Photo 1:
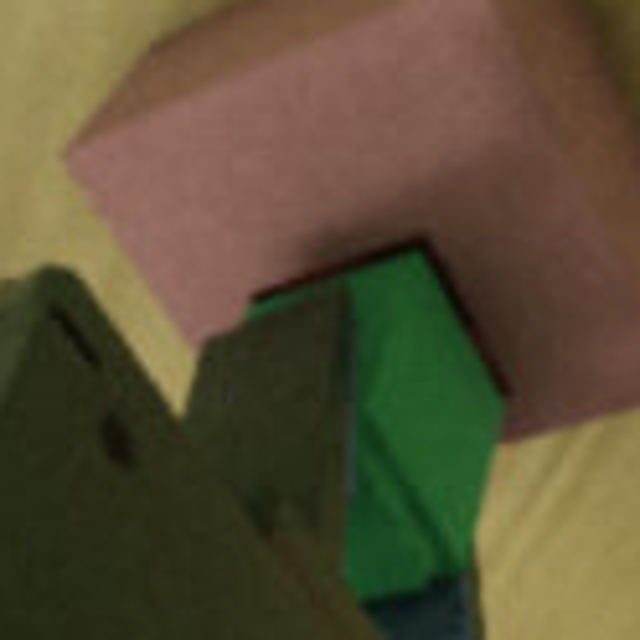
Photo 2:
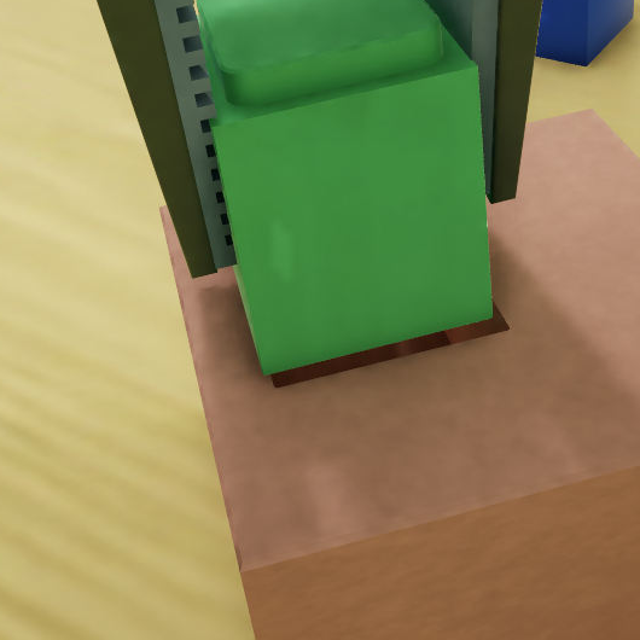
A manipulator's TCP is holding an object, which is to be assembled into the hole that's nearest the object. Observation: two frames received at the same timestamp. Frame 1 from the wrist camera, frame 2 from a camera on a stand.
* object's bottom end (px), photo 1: (377, 355)
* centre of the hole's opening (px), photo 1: (381, 344)
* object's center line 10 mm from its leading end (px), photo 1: (363, 393)
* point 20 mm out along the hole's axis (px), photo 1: (354, 420)
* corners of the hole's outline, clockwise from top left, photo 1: (247, 295), (424, 232), (513, 394), (342, 444)
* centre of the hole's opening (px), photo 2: (361, 285)
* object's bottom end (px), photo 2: (350, 278)
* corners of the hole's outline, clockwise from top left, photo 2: (231, 246), (432, 199), (510, 329), (274, 388)
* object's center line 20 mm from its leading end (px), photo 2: (333, 162)
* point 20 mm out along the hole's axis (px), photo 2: (348, 170)
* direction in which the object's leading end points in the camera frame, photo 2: [0.14, 0.83, 0.54]
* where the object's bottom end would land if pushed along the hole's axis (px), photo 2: (350, 282)
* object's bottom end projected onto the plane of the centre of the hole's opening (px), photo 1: (378, 352)

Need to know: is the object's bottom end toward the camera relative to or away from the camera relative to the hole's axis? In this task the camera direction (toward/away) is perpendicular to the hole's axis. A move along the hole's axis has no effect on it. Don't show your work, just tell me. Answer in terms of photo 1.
away

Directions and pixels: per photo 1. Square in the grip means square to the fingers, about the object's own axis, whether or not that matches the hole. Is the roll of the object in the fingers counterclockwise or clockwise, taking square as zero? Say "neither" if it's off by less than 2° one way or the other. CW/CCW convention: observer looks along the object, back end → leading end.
neither

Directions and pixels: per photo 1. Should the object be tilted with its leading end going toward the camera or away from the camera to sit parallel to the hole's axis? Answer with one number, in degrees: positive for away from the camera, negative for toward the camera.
1.4

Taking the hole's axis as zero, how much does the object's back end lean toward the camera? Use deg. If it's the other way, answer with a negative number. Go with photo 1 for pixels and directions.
-1.4
